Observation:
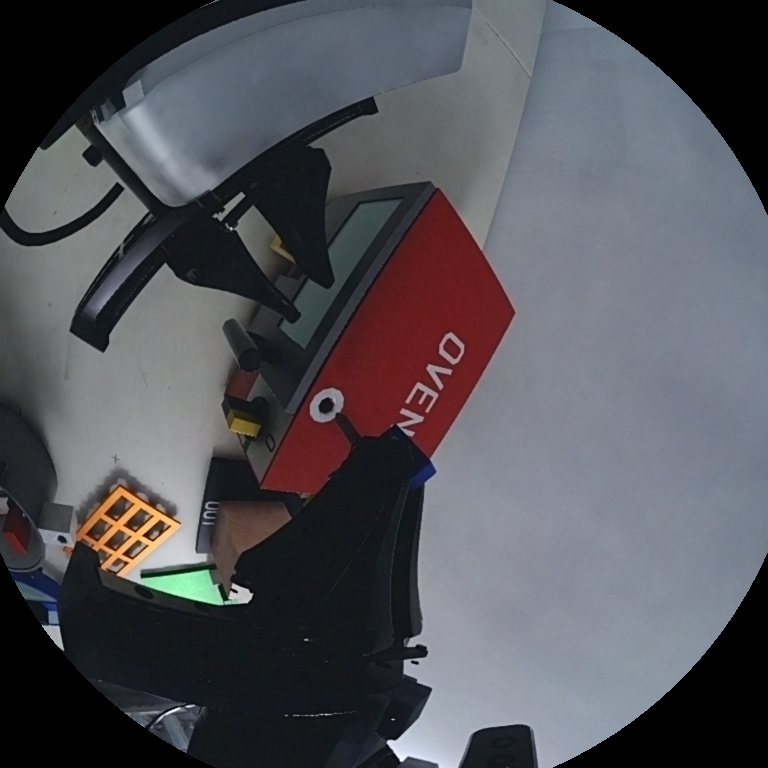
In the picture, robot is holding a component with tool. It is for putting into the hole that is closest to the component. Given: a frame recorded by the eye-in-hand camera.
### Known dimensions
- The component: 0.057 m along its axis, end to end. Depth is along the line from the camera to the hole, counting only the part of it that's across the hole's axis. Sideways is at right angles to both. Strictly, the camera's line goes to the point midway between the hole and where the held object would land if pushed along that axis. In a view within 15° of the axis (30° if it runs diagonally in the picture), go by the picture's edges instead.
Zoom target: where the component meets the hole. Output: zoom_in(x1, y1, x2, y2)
zoom_in(300, 380, 400, 480)
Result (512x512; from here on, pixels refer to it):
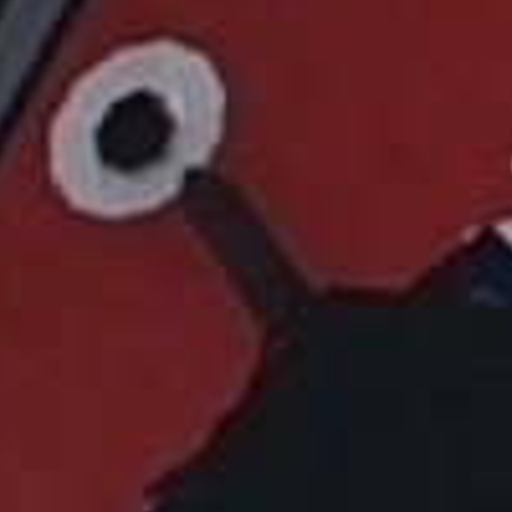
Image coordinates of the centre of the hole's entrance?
(138, 131)
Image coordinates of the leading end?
(190, 173)
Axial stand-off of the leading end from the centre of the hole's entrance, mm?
10.3 mm
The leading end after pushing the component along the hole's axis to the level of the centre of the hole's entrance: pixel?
(142, 124)
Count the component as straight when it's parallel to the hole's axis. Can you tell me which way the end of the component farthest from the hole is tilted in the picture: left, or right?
Left
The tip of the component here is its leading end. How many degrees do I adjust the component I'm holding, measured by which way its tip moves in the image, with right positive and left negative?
-7°
